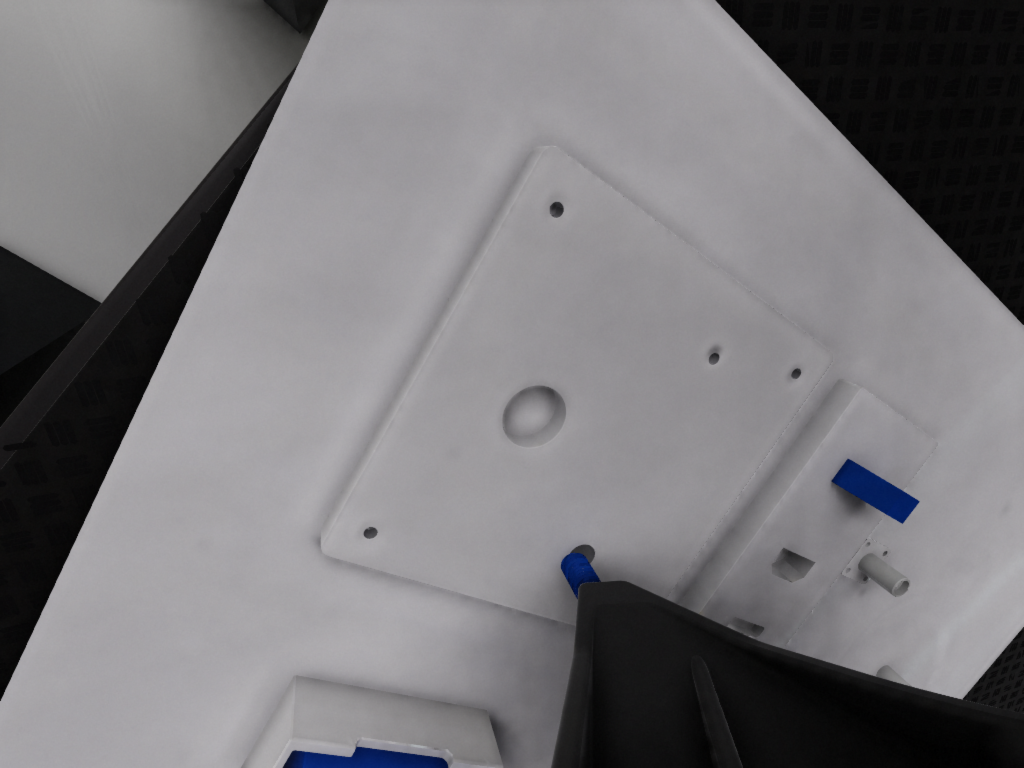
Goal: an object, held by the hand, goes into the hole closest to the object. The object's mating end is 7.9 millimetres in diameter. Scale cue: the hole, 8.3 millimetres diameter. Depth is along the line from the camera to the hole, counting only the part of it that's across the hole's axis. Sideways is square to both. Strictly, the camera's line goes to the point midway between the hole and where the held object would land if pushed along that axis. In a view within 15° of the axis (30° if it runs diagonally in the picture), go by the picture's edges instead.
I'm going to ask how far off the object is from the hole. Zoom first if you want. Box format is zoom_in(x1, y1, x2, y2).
zoom_in(520, 510, 620, 610)
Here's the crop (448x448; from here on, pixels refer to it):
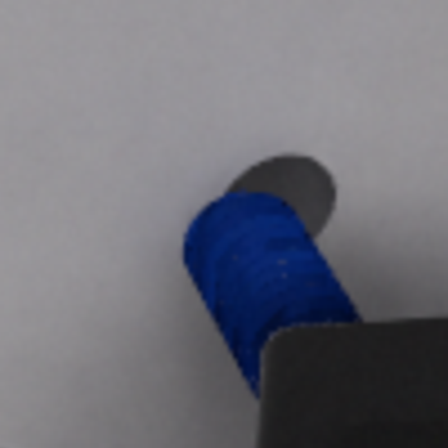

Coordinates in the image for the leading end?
(241, 241)

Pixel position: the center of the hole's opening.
(276, 211)

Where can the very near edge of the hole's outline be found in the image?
(250, 170)

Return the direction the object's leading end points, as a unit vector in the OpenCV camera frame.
[-0.22, -0.25, 0.94]

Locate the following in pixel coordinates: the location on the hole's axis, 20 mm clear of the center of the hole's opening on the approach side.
(415, 426)

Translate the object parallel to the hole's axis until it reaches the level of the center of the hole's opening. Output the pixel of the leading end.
(231, 225)

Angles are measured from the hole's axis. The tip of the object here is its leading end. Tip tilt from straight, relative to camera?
8° away from the camera.

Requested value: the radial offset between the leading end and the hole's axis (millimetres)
3.2 mm
